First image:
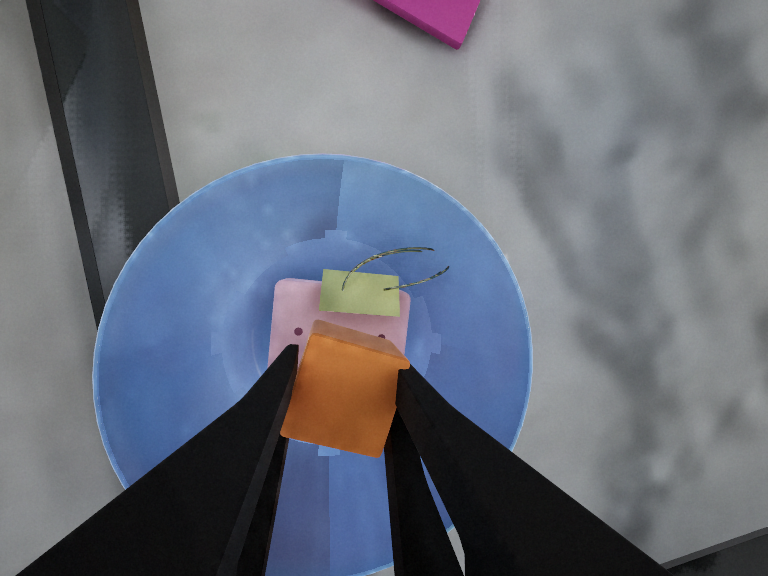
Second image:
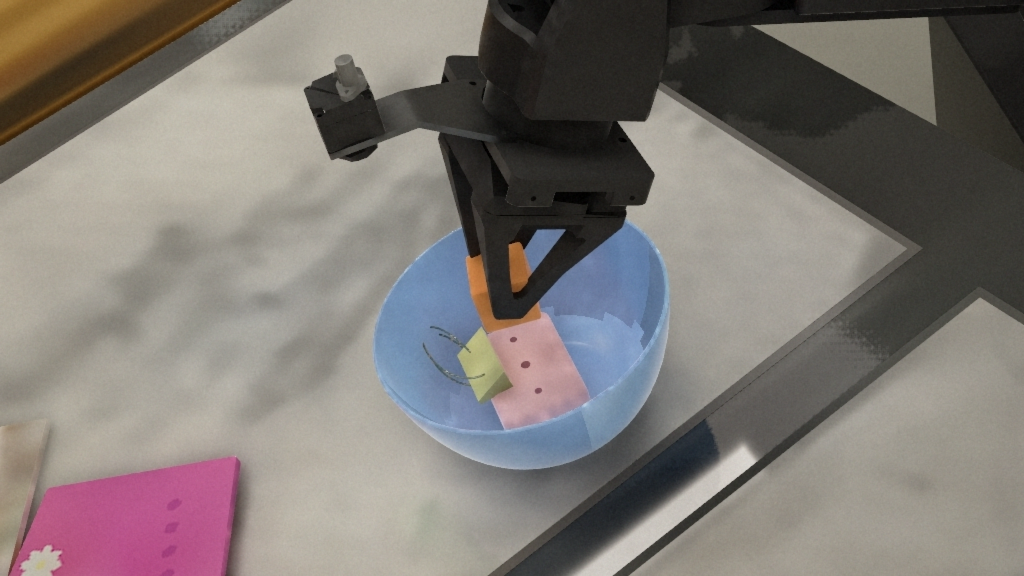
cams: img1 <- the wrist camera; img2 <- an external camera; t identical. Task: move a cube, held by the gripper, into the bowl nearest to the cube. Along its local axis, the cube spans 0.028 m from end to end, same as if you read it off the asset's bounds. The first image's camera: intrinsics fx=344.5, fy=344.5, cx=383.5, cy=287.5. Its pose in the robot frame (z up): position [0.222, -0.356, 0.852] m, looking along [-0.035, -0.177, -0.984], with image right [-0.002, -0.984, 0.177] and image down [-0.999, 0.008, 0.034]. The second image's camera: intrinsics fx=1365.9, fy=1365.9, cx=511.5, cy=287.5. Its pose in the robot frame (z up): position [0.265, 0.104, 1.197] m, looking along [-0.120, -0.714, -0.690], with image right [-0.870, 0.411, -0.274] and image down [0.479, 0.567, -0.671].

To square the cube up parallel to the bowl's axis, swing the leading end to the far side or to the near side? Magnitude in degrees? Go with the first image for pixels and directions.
1° to the far side
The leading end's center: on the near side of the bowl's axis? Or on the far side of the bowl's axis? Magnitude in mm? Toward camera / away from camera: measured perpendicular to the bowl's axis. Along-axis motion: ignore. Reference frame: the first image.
1.8 mm to the near side
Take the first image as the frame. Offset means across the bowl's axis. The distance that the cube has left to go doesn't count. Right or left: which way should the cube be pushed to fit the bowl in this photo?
It should be pushed to the left.
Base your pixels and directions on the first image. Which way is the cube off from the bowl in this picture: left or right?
right
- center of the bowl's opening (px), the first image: [337, 372]
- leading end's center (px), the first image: [341, 368]
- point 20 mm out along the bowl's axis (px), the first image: [340, 392]
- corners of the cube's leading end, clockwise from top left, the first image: [314, 317], [392, 340], [368, 417], [288, 397]
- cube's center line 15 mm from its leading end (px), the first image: [344, 382]
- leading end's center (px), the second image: [510, 307]
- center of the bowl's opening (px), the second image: [517, 309]
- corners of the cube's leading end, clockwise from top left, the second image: [480, 294], [534, 279], [542, 319], [486, 335]
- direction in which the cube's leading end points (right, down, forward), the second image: [0.25, 0.67, 0.69]
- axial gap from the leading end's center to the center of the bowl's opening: 2.1 mm
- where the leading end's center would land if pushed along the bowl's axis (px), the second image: [512, 309]
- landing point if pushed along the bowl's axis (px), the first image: [341, 366]
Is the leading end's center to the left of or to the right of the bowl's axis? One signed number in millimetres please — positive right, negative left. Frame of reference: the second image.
-2.3
